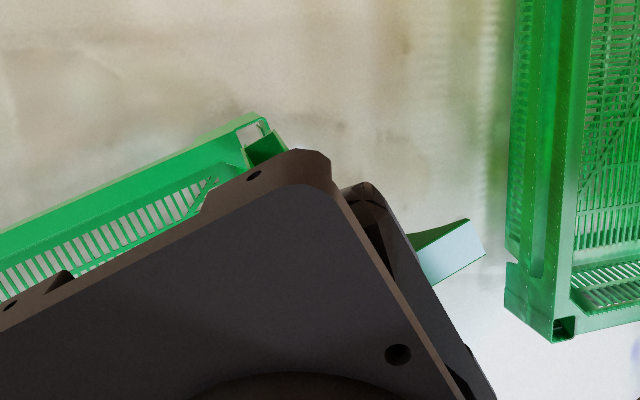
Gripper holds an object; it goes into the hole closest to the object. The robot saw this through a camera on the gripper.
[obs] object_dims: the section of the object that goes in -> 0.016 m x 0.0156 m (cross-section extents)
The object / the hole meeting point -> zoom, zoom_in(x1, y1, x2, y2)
zoom_in(210, 100, 310, 200)
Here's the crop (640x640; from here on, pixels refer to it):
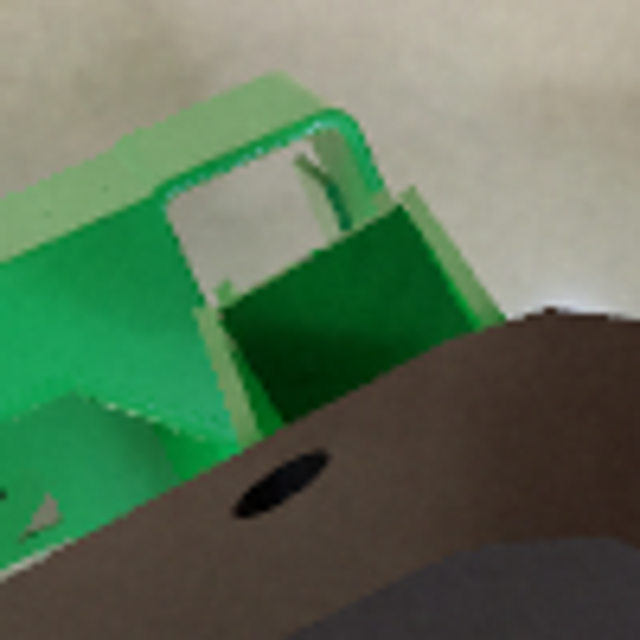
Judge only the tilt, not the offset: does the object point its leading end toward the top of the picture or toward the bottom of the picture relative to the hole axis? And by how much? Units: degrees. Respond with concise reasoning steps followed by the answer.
Leading end at (349, 320)
10 mm back along its center line: (364, 350)
If it were straight, that would be at (374, 345)
The difference has a component of 5.0 px toward the bottom of the picture
At about 12.91 px/mm, that's 5.0 / 12.91 = 0.4 mm
Its back end leans asin(0.4 / 10) = 2° that way, so its leading end points toward the top of the picture
So: Up, 2°
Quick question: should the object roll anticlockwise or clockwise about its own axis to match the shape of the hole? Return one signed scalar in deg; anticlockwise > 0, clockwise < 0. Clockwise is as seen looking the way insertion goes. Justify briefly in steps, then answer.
Across its leading end, its midline runs from (263, 370) to (434, 271)
Matched to the hole, that would run from (257, 360) to (440, 281)
So it's rolled about 7° anticlockwise
So: -7
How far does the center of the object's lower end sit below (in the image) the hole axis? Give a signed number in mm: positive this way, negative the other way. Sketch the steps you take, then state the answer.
Leading end at (349, 320), hole at (289, 250)
Gap along the axis ≈ 16.8 mm
Pushed straight in, it lands at (310, 283)
Its miss has a component of 33.5 px toward the bottom of the picture
Scale that way ≈ 11.95 px/mm
Offset = 33.5 / 11.95 = 2.8 mm
So: +2.8
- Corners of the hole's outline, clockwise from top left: (160, 201), (340, 121), (415, 298), (239, 378)
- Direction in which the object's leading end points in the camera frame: [-0.21, -0.31, 0.93]
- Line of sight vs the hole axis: 14°
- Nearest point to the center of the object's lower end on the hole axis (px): (327, 286)
